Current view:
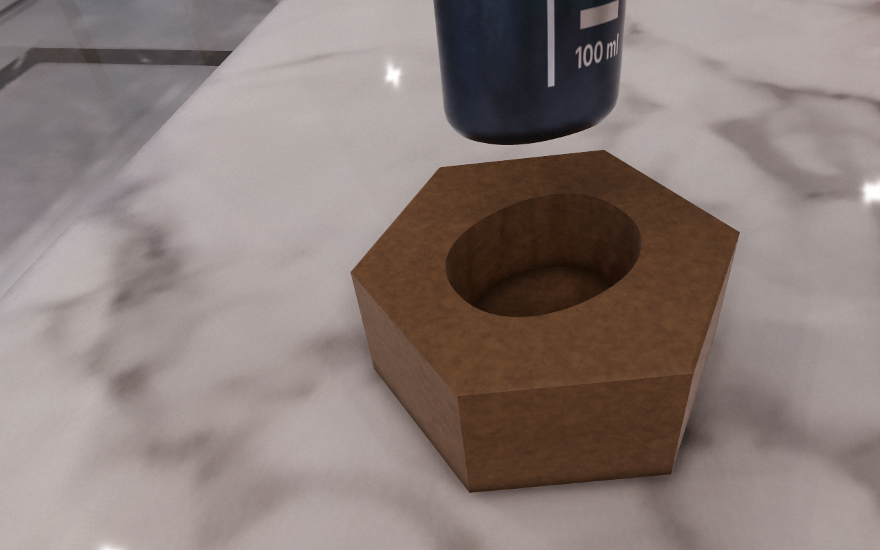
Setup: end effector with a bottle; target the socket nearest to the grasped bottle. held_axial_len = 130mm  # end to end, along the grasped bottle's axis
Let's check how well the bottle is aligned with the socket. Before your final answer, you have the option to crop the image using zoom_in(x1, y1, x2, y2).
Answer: zoom_in(290, 0, 760, 470)
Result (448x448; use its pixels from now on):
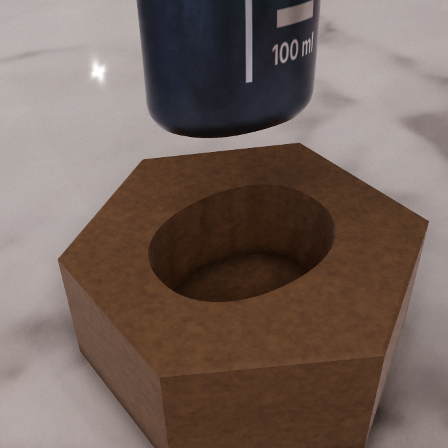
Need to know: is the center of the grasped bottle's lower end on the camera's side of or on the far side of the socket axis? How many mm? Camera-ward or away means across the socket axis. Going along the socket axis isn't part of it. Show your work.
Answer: Lower end at (229, 114), socket at (241, 238)
Gap along the axis ≈ 20.0 mm
Pushed straight in, it lands at (230, 188)
Its miss has a component of 50.2 px away from the camera
Scale that way ≈ 2.73 px/mm
Offset = 50.2 / 2.73 = 18.4 mm
Answer: 18.4 mm to the far side
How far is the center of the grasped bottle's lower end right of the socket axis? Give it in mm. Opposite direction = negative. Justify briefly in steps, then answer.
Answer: Lower end at (229, 114), socket at (241, 238)
Gap along the axis ≈ 20.0 mm
Pushed straight in, it lands at (230, 188)
Its miss has a component of 11.0 px left
Scale that way ≈ 4.4 px/mm
Offset = 11.0 / 4.4 = 2.5 mm
Answer: -2.5
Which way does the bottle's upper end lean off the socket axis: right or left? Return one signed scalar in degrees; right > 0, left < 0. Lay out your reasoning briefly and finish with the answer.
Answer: Lower end at (229, 114)
20 mm back along its center line: (231, 21)
If it were straight, that would be at (228, 27)
The difference has a component of 2.7 px right
At about 4.99 px/mm, that's 2.7 / 4.99 = 0.5 mm
Its upper end leans asin(0.5 / 20) = 1° that way, so its lower end points left
Answer: 1
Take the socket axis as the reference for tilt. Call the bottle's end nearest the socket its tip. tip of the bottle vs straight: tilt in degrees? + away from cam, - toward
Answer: -10°
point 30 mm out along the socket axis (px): (242, 118)
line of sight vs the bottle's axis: 70°
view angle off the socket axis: 49°
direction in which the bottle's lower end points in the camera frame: [0.05, 0.84, 0.53]
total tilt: 11°
